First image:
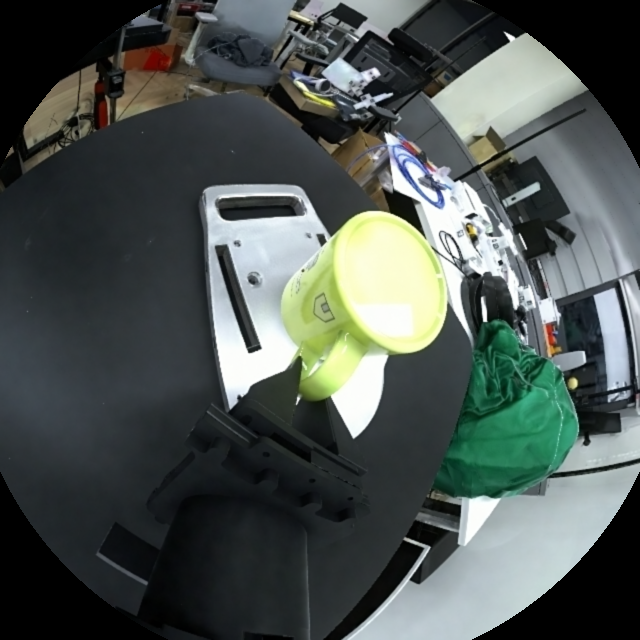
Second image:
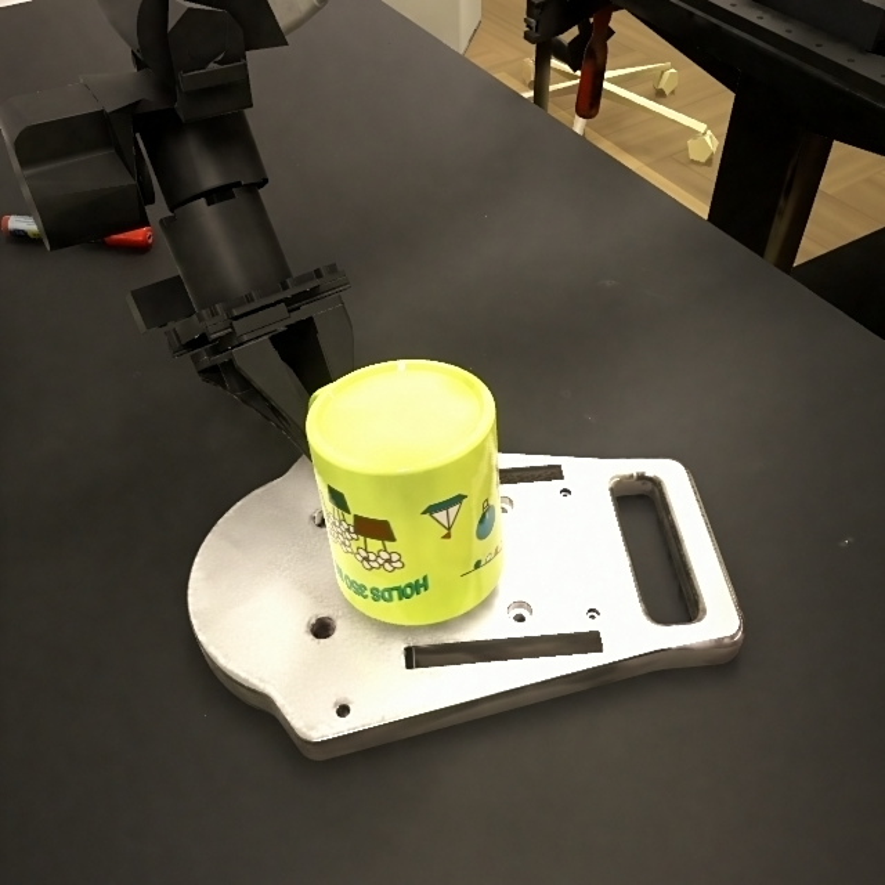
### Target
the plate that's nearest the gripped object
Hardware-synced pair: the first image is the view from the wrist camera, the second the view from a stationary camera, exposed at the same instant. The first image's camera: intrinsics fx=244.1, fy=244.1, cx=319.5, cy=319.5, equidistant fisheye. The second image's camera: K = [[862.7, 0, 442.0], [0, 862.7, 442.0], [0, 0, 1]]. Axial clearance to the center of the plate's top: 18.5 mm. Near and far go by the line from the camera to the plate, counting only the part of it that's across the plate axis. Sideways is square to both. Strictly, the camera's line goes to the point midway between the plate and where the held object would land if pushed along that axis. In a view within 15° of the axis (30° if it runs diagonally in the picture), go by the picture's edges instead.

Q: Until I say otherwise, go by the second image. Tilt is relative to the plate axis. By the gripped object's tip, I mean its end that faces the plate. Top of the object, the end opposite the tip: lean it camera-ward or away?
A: Camera-ward

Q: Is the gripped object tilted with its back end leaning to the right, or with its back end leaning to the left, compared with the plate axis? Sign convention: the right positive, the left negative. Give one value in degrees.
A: -2

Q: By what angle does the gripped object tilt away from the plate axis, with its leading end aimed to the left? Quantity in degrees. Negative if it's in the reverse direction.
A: -2

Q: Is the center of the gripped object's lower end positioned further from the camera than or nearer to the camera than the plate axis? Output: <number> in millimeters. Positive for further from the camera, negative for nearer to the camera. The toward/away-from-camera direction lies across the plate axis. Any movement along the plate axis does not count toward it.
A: -13

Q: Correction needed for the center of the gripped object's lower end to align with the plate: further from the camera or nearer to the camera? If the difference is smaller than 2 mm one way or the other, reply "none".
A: Further
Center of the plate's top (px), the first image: (299, 301)
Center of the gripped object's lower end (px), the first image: (327, 310)
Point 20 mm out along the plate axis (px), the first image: (310, 294)
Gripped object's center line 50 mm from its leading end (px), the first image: (358, 296)
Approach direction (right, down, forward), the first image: [-0.51, 0.25, 0.82]
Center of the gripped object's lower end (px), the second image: (420, 560)
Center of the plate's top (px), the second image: (453, 559)
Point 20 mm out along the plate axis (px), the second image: (453, 537)
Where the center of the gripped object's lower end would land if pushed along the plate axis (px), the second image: (421, 581)
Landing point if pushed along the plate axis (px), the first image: (317, 316)

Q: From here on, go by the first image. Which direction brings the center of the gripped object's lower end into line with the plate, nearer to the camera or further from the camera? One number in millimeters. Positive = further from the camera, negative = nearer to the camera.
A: -8

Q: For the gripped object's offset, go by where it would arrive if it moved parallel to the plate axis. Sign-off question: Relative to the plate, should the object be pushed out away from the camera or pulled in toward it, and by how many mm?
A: In toward the camera, 8 mm

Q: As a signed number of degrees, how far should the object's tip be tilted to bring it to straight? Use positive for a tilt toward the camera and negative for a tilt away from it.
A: +9°

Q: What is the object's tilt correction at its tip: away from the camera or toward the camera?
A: The tip needs 9° toward the camera.
